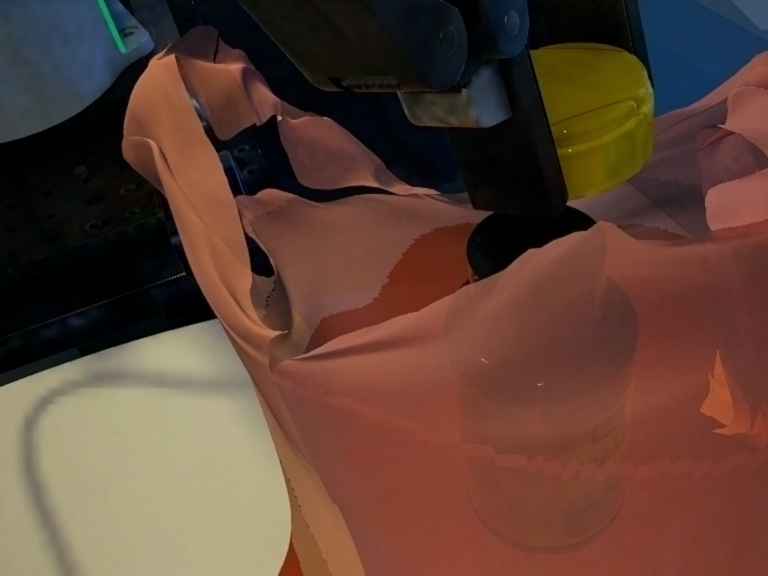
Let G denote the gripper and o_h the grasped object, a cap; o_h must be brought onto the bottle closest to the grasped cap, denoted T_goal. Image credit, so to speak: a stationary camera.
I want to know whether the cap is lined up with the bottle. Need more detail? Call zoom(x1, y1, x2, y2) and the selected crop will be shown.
zoom(378, 0, 768, 390)
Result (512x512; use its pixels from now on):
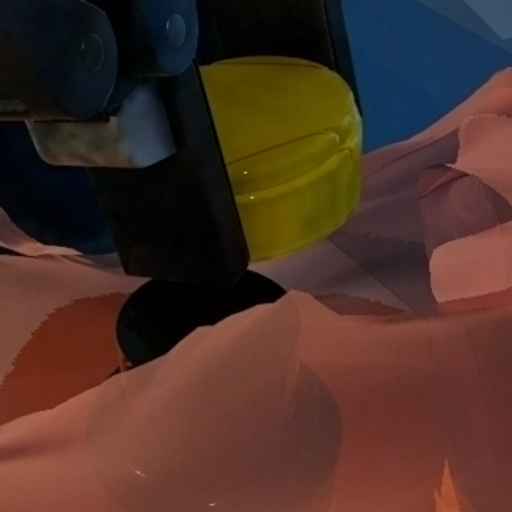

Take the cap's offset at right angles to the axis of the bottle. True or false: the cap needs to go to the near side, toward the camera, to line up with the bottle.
True

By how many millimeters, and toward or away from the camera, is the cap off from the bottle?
14.8 mm away from the camera.

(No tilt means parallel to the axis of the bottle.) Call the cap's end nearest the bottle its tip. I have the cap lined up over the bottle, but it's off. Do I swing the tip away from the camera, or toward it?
Away from the camera.

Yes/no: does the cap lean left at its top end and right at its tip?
yes
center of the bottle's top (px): [206, 323]
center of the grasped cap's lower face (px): [244, 196]
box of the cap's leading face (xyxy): [133, 135, 362, 265]
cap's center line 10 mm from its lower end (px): [237, 147]
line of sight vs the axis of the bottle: 47 degrees
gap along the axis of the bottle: 16.5 mm
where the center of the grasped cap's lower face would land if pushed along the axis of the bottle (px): [244, 267]
